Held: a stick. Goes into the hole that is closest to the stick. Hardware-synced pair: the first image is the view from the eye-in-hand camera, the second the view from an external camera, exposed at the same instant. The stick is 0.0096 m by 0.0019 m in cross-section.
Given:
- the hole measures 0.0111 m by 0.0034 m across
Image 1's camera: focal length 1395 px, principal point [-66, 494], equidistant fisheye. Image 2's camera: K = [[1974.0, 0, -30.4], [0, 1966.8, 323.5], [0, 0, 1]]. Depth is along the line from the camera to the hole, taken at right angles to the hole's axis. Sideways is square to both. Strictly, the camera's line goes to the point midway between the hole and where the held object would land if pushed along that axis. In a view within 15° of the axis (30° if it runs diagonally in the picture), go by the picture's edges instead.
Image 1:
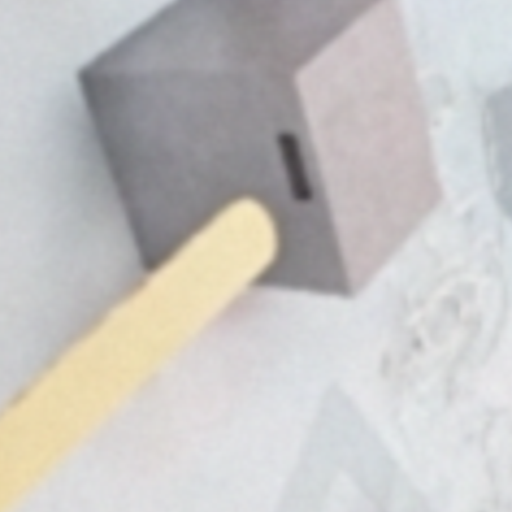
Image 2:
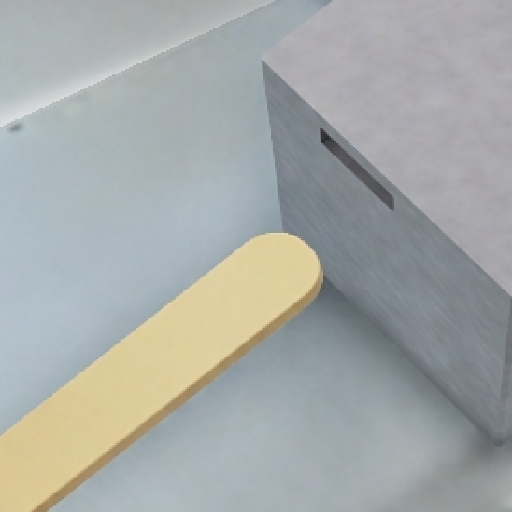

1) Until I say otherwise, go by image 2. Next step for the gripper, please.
Roll the stick 14° clockwise, as seen from its rear end. Move the stick 3.3 mm toward the top of the picture and 0.9 mm away from the viewer. Then guide it straight in.
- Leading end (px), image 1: [264, 220]
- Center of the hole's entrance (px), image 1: [294, 167]
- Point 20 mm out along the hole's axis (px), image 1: [219, 239]
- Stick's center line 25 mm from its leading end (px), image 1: [159, 317]
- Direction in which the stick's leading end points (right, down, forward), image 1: [0.67, -0.61, 0.42]
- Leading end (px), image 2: [308, 248]
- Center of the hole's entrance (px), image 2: [356, 169]
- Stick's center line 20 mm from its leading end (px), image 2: [153, 370]
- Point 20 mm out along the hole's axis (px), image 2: [204, 288]
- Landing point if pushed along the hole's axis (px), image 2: [379, 193]
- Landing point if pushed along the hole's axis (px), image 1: [297, 187]
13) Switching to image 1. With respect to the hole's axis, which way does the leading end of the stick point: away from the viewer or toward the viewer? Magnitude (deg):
1° toward
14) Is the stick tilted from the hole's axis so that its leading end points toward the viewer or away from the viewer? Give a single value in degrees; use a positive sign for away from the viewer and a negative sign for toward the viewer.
-1
